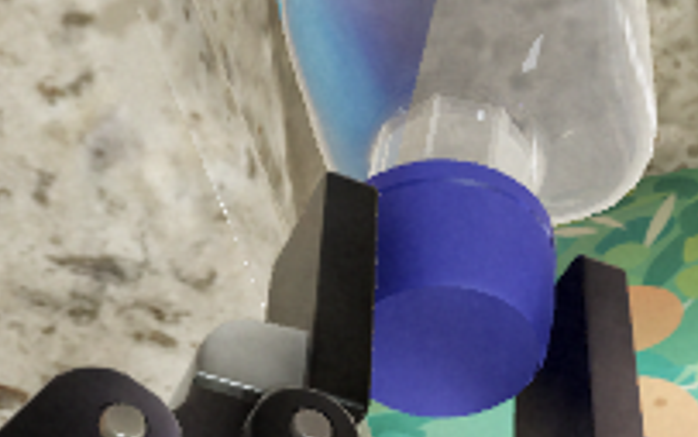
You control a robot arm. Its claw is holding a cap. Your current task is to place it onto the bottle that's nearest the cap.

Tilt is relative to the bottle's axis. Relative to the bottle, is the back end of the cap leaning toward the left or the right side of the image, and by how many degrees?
Toward the right side, 7 degrees

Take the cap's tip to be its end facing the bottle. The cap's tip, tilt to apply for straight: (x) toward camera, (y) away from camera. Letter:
y

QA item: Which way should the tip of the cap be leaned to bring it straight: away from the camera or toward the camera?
The tip should be leaned 8° away from the camera.

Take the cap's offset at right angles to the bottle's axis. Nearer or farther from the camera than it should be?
nearer
